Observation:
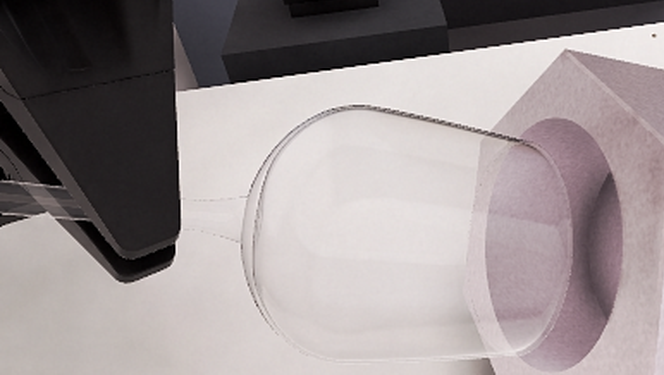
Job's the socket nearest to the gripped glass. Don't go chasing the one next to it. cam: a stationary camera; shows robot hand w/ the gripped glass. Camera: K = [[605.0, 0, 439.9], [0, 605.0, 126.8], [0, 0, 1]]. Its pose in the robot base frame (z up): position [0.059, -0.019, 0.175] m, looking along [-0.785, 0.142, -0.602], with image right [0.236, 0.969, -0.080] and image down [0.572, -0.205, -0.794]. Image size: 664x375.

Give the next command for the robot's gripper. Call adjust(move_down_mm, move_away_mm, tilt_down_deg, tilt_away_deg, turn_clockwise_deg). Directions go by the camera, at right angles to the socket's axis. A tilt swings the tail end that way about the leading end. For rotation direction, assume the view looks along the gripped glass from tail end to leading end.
adjust(-1.6, -12.7, 1, 0, 0)
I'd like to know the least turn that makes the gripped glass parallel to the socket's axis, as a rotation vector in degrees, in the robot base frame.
[1, 0, 1]
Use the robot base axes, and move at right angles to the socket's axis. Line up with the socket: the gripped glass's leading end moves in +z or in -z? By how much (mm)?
9.0 mm +z
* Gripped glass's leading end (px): [512, 244]
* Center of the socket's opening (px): [541, 239]
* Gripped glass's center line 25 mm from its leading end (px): [422, 236]
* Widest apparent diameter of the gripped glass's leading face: 215 px
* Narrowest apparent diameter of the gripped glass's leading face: 107 px
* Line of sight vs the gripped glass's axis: 61°
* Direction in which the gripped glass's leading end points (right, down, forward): [0.92, 0.15, 0.36]
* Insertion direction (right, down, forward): [0.92, 0.13, 0.37]
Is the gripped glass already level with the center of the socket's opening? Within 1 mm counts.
Yes
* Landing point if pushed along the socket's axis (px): [514, 244]
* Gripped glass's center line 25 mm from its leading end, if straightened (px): [422, 238]
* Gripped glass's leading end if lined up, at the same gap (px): [539, 239]
